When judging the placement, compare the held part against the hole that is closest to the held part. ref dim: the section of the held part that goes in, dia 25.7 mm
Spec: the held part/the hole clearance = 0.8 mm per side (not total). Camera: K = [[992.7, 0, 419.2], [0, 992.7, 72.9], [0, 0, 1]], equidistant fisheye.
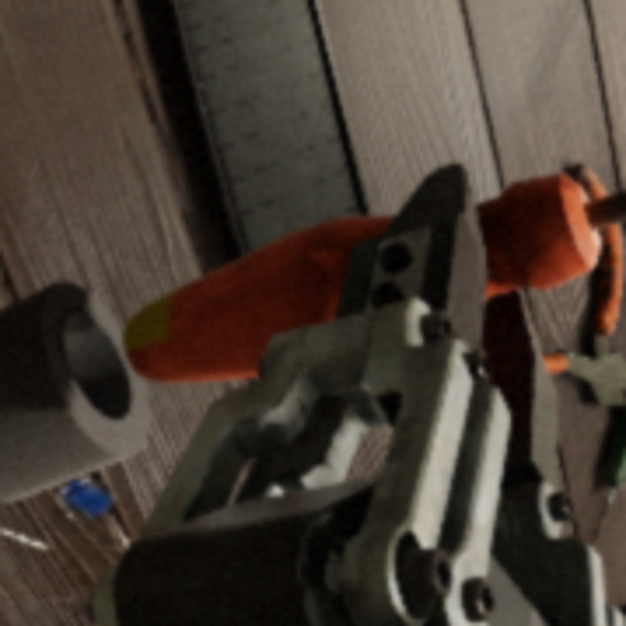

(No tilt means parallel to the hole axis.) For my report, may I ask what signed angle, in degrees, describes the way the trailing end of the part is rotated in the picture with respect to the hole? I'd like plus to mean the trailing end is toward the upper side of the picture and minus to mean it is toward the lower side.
-7°
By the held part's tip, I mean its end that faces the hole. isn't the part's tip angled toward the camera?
no
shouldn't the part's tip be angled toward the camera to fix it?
yes
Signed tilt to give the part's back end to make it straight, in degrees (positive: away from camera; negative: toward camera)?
+12°
